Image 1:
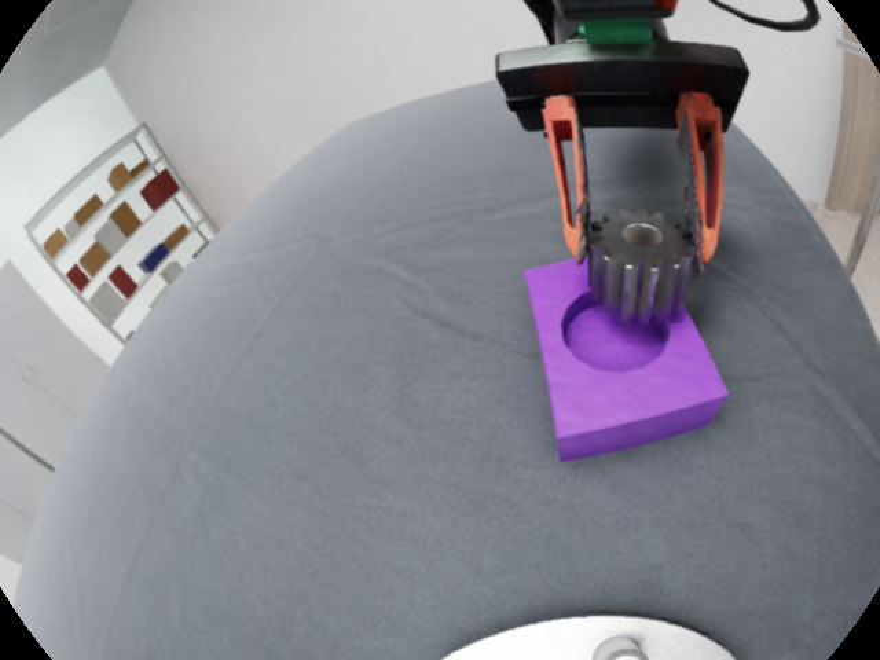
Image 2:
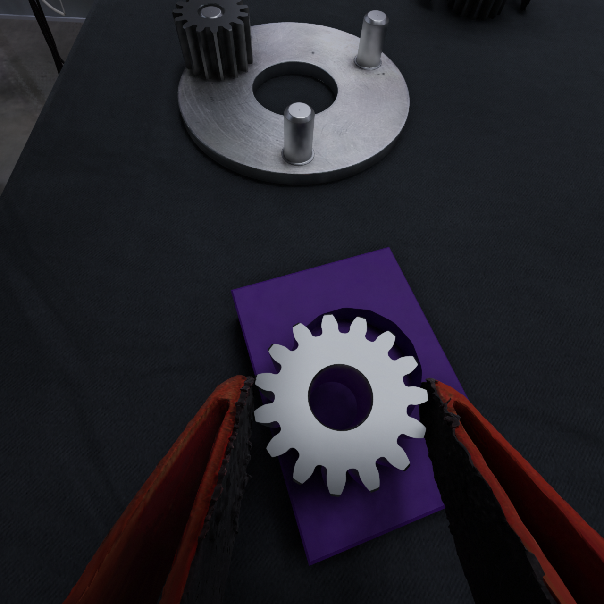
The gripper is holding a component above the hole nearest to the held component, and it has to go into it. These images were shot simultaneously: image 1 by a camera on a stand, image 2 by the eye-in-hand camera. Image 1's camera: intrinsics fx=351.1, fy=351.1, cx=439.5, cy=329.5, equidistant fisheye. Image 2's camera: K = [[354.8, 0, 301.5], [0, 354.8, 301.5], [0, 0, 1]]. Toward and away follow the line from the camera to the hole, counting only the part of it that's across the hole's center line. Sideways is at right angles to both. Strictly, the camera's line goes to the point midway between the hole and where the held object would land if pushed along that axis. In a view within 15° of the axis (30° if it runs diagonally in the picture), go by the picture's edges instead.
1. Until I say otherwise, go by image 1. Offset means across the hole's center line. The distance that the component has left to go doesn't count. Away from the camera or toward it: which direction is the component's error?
Away from the camera.
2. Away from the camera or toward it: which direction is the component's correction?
Toward the camera.
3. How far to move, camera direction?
14 mm toward the camera.
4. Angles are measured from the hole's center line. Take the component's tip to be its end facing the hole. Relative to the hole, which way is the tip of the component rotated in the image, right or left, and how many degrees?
Left, 2 degrees
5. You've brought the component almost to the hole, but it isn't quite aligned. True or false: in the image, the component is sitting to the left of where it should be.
False
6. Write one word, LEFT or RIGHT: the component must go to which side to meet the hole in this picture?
LEFT
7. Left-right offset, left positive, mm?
-8 mm
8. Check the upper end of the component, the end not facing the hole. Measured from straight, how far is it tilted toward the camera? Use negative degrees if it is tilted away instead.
-4°
